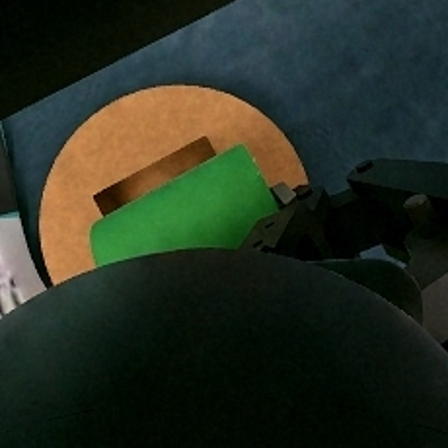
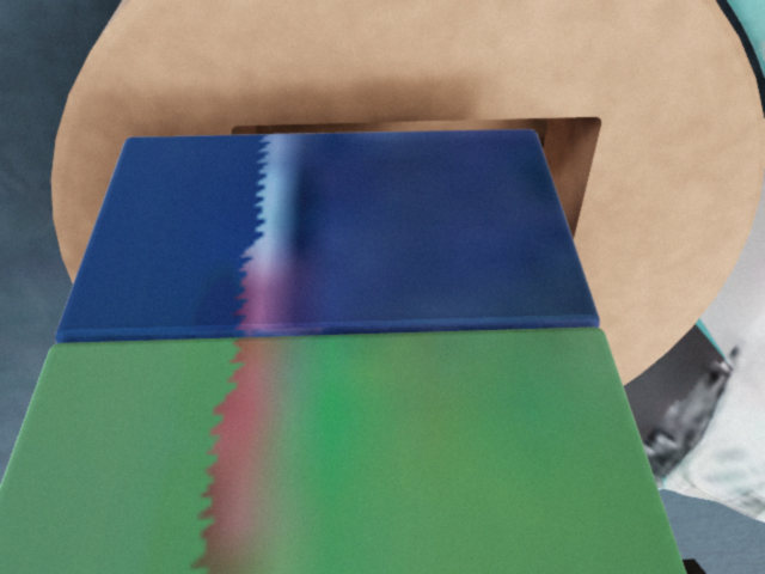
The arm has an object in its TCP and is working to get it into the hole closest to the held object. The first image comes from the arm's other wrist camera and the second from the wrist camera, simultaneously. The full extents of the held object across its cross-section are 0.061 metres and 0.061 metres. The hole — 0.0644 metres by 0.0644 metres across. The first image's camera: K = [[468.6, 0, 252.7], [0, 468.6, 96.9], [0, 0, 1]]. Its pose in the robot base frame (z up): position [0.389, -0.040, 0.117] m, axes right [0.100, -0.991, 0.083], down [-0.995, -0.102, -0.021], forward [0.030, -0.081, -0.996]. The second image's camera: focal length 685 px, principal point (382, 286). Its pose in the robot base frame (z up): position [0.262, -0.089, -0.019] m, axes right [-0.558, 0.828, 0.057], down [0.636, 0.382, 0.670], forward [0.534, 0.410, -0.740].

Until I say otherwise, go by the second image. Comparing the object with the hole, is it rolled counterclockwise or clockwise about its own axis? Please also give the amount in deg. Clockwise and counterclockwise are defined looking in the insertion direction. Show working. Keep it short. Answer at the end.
Across its leading end, its midline runs from (169, 277) to (508, 268)
Matched to the hole, that would run from (169, 277) to (508, 268)
So it's rolled about 0°
Answer: 0 degrees

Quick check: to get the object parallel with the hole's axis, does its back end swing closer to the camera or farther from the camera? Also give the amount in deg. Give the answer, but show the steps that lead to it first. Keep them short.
If it were straight, the object would be seen about 41° from end-on
It's seen about 46° from end-on
Its back end leans 46 - 41 = 5° farther from the camera, so its leading end points closer to the camera
Answer: 5 degrees closer

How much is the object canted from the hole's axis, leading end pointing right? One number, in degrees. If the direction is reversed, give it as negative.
1

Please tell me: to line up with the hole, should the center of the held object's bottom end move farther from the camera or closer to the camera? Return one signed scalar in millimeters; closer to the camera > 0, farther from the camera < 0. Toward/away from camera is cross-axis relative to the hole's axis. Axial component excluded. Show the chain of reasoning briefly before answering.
The second image: leading end at (340, 272), hole at (412, 264)
The first image: leading end at (213, 228), hole at (179, 220)
Let g be the gap along the axis, d the offset away from the second image's camera, and s the offset to the right in the second image
s ≈ -13.9 mm
In the second image it looks -0.3 mm out along the axis: 0.65 g + 0.76 d + 0.06 s = -0.3
In the first image it looks -0.6 mm out along the axis: 0.24 g - 0.65 d + 0.72 s = -0.6
Solving: g = 12.4 mm, d = -9.9 mm
Answer: -9.9

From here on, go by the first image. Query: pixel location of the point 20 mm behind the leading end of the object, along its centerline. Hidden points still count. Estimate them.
(211, 236)

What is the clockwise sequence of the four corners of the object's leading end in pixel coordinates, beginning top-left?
(127, 203), (238, 143), (298, 254), (186, 318)

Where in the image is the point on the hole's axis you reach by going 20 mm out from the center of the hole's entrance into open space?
(176, 231)

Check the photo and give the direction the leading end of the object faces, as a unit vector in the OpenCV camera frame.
[-0.05, 0.11, 0.99]

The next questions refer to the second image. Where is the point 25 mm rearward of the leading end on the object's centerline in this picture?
(341, 388)

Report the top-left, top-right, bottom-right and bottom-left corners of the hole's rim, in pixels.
(230, 126), (603, 116), (543, 363), (270, 374)

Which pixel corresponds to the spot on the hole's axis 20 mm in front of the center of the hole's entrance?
(422, 335)

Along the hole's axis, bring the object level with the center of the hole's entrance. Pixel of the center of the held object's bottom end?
(339, 230)

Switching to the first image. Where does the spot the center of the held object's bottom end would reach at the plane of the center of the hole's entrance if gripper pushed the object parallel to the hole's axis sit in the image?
(213, 222)
